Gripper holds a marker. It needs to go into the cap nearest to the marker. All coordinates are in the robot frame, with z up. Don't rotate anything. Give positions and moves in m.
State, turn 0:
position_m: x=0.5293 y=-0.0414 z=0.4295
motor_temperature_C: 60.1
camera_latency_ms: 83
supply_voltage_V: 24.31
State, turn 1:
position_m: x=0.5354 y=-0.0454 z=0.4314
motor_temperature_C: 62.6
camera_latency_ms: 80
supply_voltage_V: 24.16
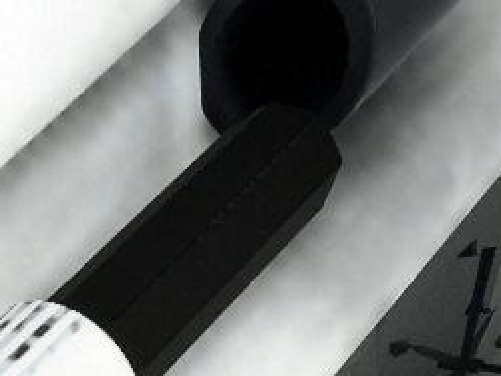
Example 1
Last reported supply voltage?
24.16 V

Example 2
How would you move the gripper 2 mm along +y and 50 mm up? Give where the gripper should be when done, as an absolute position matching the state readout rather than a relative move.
x=0.5354 y=-0.0434 z=0.4814
